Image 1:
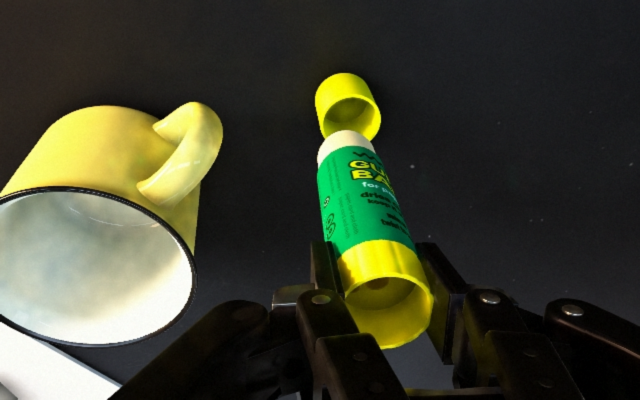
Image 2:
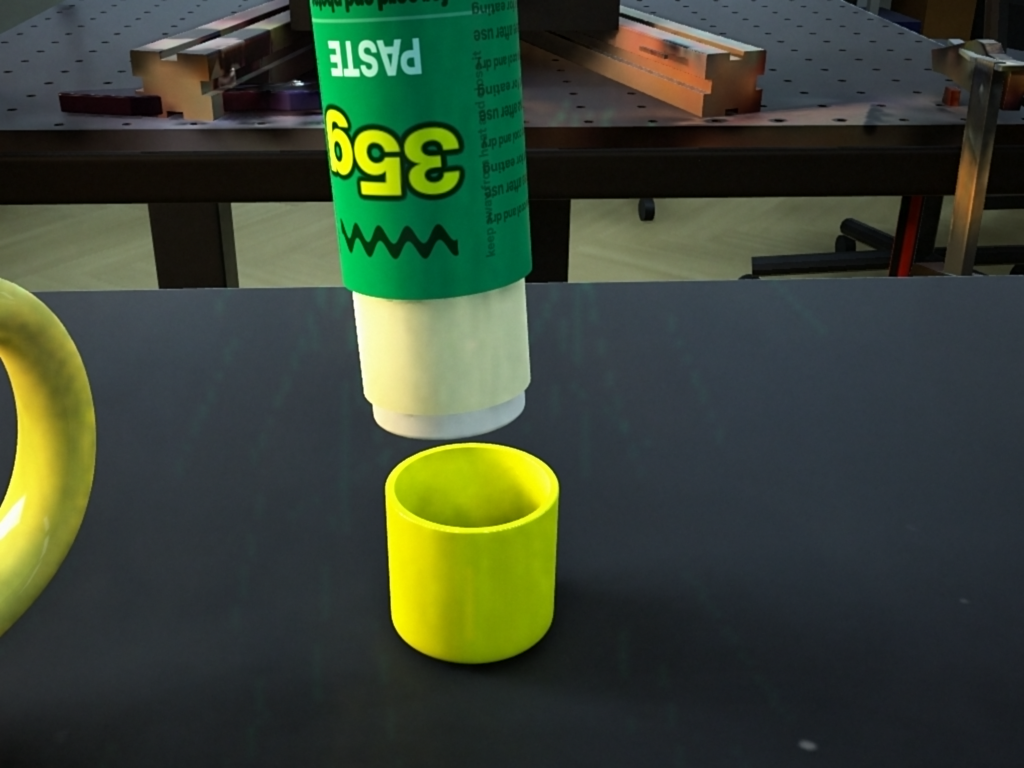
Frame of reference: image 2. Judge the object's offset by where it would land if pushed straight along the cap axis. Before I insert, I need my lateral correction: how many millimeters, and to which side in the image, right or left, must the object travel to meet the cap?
4 mm, right
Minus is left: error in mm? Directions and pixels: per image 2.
-4 mm
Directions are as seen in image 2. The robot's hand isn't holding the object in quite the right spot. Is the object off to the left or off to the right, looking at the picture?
It's off to the left.
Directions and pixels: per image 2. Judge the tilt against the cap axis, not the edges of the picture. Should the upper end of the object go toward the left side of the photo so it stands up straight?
No
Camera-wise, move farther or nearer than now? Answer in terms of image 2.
Farther
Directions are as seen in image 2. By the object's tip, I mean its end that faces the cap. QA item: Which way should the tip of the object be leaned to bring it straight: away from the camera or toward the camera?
The tip should be leaned 5° away from the camera.
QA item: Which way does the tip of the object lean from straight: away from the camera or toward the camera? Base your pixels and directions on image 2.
The tip leans 5° toward the camera.
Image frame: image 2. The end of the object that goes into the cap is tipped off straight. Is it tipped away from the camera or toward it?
toward
